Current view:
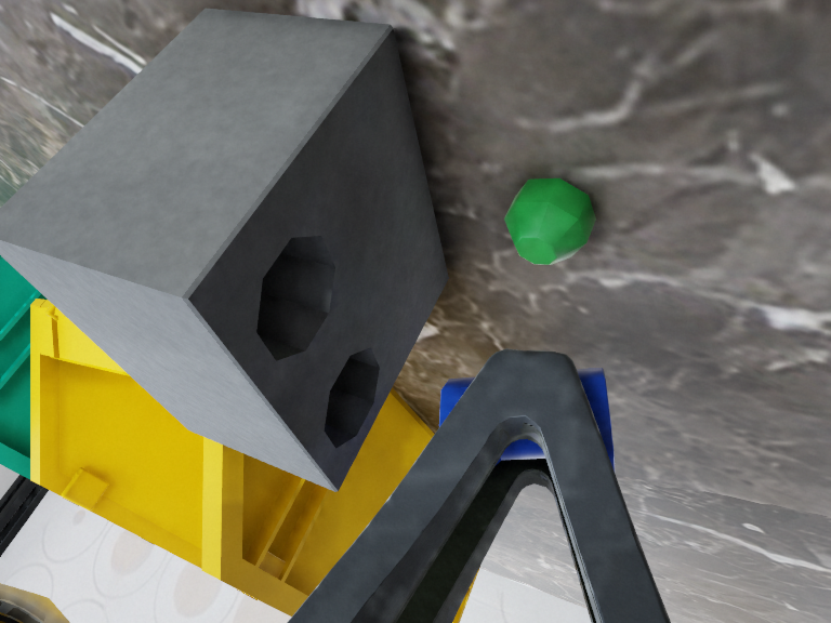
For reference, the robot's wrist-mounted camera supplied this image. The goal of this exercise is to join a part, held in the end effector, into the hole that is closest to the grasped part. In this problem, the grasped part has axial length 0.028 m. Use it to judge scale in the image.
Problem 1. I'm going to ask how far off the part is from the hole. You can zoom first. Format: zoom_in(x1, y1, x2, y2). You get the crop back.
zoom_in(320, 223, 720, 623)
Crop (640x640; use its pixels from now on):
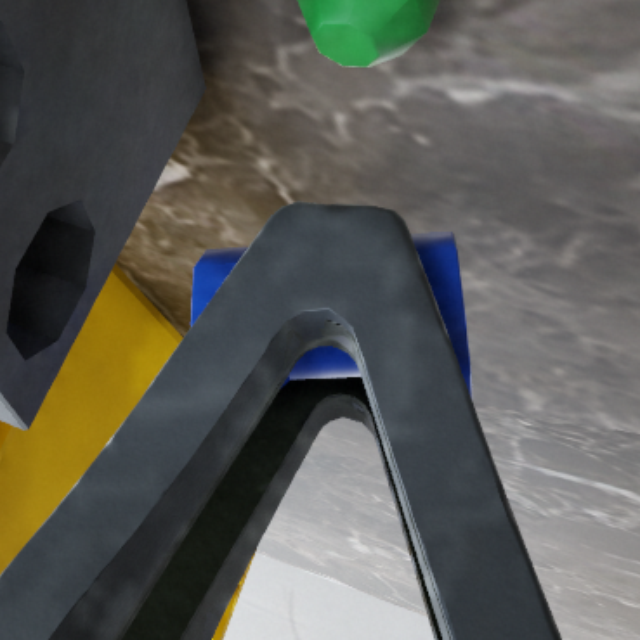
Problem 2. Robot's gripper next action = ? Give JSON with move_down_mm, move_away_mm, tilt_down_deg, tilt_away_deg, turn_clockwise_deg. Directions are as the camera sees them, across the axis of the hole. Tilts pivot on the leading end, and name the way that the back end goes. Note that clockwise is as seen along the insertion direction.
{"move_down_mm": 0.3, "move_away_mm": -5.2, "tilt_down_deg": 22, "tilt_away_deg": -3, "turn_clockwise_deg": 0}
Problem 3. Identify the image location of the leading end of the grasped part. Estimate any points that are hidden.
(208, 329)
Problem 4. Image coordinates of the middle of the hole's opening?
(53, 279)
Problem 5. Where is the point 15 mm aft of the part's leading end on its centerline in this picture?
(340, 322)
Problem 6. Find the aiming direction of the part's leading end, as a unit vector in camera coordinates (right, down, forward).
[-0.96, 0.10, 0.25]
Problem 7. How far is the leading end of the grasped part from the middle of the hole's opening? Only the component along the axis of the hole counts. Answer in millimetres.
18.0 mm
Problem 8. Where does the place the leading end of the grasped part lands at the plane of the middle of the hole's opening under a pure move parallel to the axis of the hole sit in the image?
(71, 282)
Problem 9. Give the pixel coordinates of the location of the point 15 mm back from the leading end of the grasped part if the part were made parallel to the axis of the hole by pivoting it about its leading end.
(334, 373)
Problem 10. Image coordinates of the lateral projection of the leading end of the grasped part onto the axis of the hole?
(194, 328)
